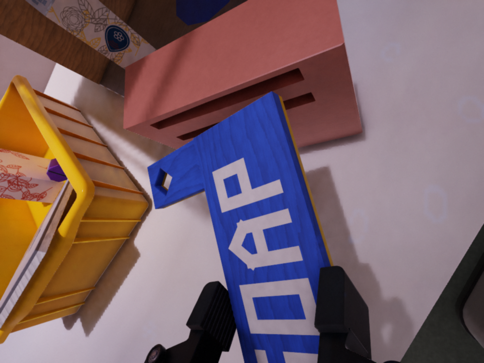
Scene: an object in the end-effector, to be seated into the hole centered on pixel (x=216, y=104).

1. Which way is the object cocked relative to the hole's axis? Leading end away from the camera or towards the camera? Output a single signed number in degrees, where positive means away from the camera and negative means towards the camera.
-1
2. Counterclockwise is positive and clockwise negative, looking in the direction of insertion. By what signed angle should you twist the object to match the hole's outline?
-9°
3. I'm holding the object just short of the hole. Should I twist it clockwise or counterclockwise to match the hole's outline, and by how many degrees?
Clockwise, 9 degrees.
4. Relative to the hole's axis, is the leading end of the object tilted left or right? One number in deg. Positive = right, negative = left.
-10
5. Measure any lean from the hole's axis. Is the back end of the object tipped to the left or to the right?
right
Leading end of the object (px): [202, 137]
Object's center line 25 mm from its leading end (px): [214, 188]
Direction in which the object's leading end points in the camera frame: [-0.25, -0.95, 0.18]
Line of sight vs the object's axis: 68°
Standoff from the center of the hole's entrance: 16.9 mm
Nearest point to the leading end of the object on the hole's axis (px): [218, 137]
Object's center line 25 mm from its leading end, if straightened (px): [204, 189]
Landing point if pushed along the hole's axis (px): [201, 105]
